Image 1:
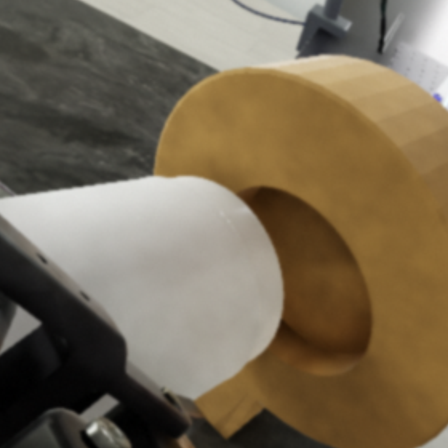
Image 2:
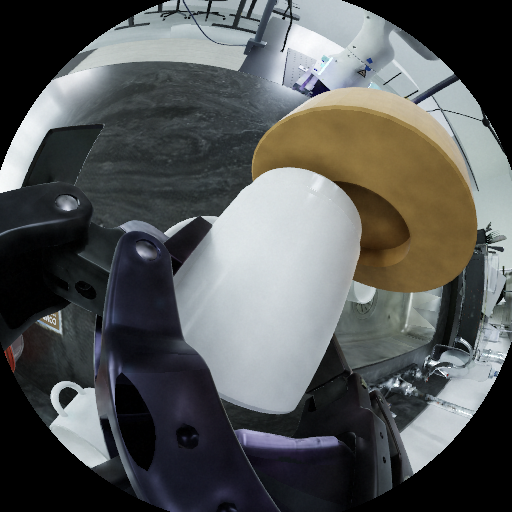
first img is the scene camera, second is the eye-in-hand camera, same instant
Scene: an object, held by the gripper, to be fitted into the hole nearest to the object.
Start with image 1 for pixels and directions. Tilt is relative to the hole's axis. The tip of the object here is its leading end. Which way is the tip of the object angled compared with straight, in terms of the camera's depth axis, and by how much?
Away from the camera, 10.9°
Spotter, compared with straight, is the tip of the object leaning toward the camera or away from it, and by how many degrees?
Away from the camera, 10.9°
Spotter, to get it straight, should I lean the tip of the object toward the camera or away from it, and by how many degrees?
Toward the camera, 10.9°
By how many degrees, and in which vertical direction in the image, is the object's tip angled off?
4.6° down
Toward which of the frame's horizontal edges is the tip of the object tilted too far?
Toward the bottom edge
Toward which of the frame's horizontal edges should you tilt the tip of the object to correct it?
Toward the top edge
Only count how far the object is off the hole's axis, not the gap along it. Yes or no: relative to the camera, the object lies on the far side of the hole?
Yes
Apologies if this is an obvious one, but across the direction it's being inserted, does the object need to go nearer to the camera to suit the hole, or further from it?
nearer
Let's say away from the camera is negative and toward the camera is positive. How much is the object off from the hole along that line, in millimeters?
-22.1 mm
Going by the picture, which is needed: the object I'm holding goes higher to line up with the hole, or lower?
lower
